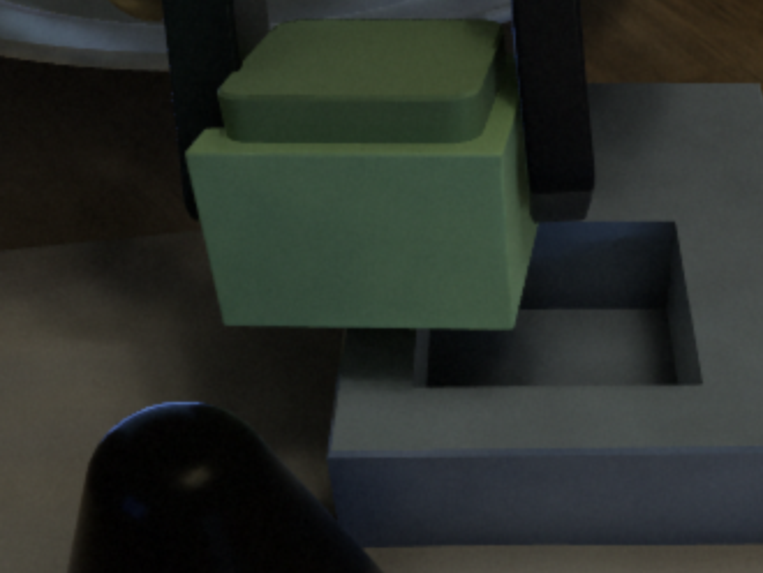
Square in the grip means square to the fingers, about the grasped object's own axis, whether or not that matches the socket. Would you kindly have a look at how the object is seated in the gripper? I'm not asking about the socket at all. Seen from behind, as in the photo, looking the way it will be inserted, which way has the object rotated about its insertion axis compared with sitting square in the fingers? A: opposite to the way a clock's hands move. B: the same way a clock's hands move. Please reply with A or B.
B

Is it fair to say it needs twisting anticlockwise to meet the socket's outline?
Yes

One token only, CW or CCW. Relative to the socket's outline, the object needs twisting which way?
CCW

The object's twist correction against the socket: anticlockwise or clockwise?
The twist correction is anticlockwise.

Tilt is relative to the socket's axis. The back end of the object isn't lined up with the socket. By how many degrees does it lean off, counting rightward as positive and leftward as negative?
-2.1°

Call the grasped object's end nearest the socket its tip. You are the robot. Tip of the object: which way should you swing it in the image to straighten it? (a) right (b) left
b

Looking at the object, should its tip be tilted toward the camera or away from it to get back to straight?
away

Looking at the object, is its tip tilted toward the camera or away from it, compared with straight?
toward

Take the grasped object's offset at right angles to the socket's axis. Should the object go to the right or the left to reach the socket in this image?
The right

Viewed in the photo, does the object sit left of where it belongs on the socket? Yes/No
Yes

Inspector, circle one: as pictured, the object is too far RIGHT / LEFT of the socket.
Left

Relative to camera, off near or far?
Near

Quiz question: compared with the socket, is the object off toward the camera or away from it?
Toward it
